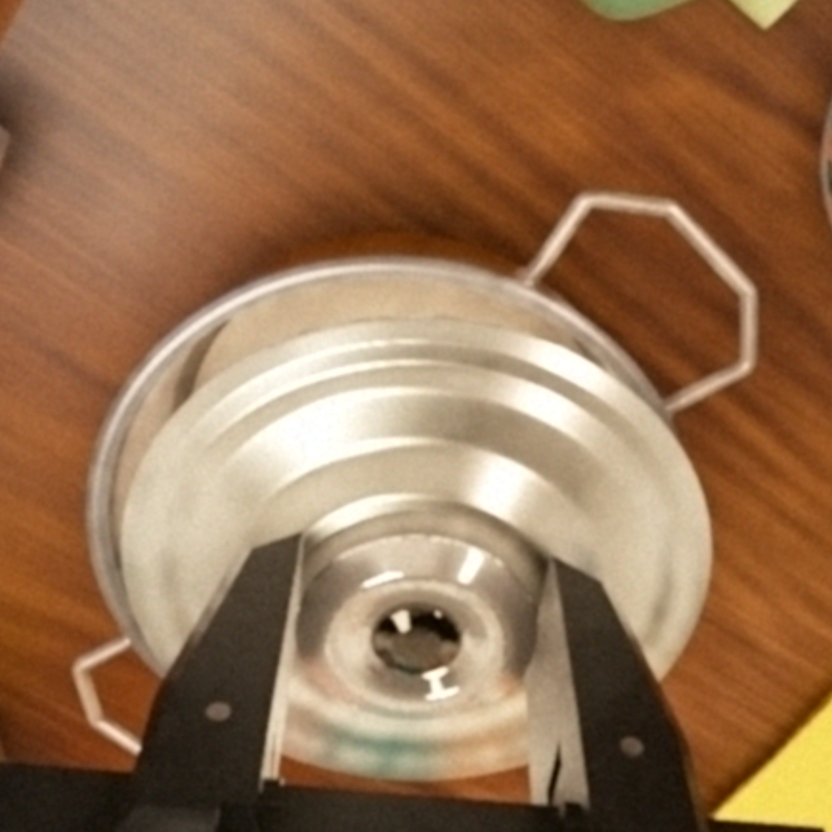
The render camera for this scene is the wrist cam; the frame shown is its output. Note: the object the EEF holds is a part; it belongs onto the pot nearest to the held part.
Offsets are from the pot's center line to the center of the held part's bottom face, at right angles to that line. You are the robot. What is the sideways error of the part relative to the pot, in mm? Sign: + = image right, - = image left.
+4.4 mm

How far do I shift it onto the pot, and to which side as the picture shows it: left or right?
4.4 mm to the left

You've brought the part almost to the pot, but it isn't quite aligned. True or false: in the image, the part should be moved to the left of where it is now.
True

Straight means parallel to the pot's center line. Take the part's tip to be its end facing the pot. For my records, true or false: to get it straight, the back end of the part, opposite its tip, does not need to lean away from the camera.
True

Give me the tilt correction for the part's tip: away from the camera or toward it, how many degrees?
Away from the camera, 4°

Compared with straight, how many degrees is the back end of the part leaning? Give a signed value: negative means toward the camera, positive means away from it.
+4°
